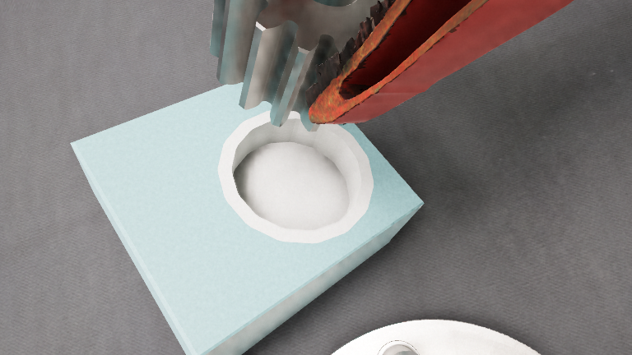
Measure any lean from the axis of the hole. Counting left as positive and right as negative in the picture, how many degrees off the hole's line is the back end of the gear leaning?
-5°
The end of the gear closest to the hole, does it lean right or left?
It leans left.
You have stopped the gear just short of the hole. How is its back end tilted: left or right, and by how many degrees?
Right, 5°
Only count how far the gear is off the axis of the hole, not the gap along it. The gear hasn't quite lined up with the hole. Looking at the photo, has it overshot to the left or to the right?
It has overshot to the left.
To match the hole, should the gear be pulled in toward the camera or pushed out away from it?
Pulled in
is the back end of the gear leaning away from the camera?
no
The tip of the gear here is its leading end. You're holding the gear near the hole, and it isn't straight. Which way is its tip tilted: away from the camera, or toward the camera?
away
